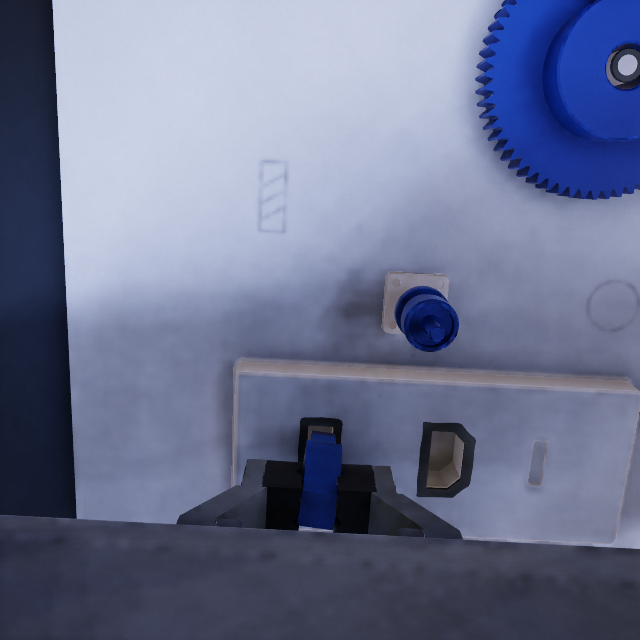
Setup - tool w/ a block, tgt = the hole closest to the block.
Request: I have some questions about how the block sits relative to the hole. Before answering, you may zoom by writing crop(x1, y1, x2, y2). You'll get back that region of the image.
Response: crop(220, 380, 370, 530)
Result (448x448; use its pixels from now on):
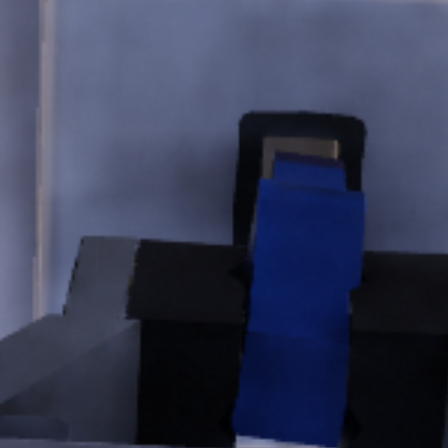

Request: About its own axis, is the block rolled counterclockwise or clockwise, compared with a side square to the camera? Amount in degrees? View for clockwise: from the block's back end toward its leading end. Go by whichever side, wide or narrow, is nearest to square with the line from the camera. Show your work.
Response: Across its leading end, its midline runs from [260, 238] to [328, 247]
Square to the camera, that would run from [260, 242] to [328, 242]
So it's rolled about 9° clockwise
Answer: clockwise, 9°

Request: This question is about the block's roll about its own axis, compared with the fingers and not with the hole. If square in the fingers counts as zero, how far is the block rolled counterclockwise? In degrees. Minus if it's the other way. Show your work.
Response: Across its leading end, its midline runs from [260, 238] to [328, 247]
Square in the fingers, that would run from [260, 240] to [328, 244]
So it's rolled about 5° clockwise
Answer: -5

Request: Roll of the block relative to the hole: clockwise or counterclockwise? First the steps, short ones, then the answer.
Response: Across its leading end, its midline runs from [260, 238] to [328, 247]
Matched to the hole, that would run from [260, 241] to [328, 244]
So it's rolled about 6° clockwise
Answer: clockwise

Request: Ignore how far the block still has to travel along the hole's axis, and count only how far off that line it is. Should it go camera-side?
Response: No.

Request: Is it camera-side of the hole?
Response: Yes.
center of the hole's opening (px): [296, 229]
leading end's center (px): [294, 242]
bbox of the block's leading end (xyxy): [246, 149, 343, 333]
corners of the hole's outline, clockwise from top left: [262, 135], [340, 138], [329, 320], [253, 317]
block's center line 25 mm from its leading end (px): [294, 386]
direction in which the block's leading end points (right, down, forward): [0.00, -0.25, 0.97]
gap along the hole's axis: 4.3 mm
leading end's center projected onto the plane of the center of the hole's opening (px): [294, 222]
